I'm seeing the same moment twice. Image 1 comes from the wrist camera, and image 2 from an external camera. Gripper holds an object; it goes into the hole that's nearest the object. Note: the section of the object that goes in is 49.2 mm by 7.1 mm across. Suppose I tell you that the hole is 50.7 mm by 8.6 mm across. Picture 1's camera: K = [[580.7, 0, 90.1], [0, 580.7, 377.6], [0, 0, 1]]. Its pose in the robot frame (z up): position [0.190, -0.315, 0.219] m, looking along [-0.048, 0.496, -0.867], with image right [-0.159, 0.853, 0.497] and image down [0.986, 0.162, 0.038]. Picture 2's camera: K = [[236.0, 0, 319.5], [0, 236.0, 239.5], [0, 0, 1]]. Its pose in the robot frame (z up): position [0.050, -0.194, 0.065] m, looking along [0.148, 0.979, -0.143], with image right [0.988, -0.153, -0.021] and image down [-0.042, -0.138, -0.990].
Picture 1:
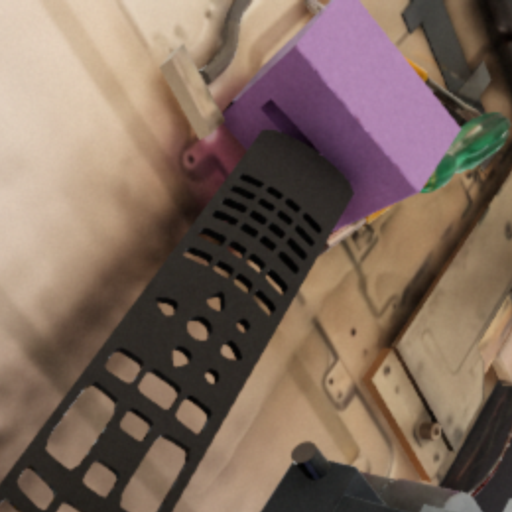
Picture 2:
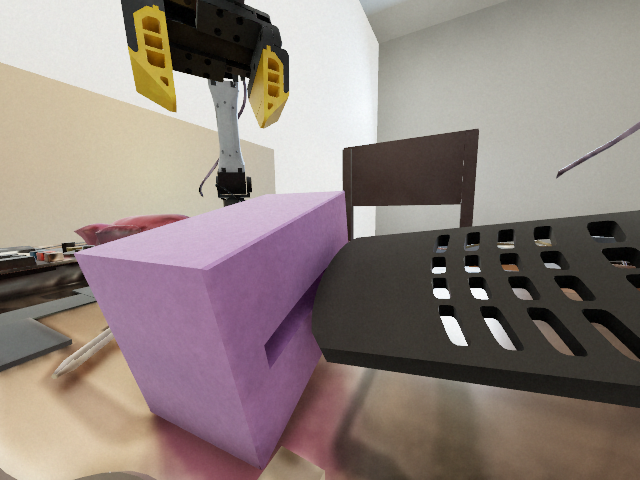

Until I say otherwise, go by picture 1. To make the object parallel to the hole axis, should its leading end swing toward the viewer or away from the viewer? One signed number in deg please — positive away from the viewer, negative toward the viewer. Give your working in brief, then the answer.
If it were straight, the object would be seen about 44° from end-on
It's seen about 37° from end-on
Its rear end leans 44 - 37 = 7° toward the viewer, so its leading end points away from the viewer
Answer: -7
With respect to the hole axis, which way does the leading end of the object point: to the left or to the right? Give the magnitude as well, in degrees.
Left, 3 degrees
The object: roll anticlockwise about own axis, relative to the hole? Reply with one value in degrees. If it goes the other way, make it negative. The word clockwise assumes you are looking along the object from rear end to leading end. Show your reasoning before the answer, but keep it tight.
Across its leading end, its midline runs from (286, 139) to (335, 172)
Matched to the hole, that would run from (291, 134) to (329, 177)
So it's rolled about 14° anticlockwise
Answer: 14
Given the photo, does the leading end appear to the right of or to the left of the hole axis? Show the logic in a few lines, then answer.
Leading end at (310, 156), hole at (302, 145)
Gap along the axis ≈ 3.2 mm
Pushed straight in, it lands at (314, 151)
Its miss has a component of 12.9 px to the right
Scale that way ≈ 2.21 px/mm
Offset = 12.9 / 2.21 = 5.8 mm
Answer: Right
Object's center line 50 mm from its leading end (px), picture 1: (266, 224)
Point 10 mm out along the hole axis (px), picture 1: (292, 158)
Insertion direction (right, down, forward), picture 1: [0.59, -0.74, 0.31]
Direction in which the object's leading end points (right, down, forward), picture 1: [0.53, -0.73, 0.42]
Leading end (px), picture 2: (324, 285)
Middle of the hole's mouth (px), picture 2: (310, 298)
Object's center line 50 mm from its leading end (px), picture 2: (501, 284)
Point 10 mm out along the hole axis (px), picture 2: (338, 303)
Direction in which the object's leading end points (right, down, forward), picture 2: [-0.90, 0.09, 0.43]
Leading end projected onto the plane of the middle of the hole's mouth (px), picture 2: (316, 284)
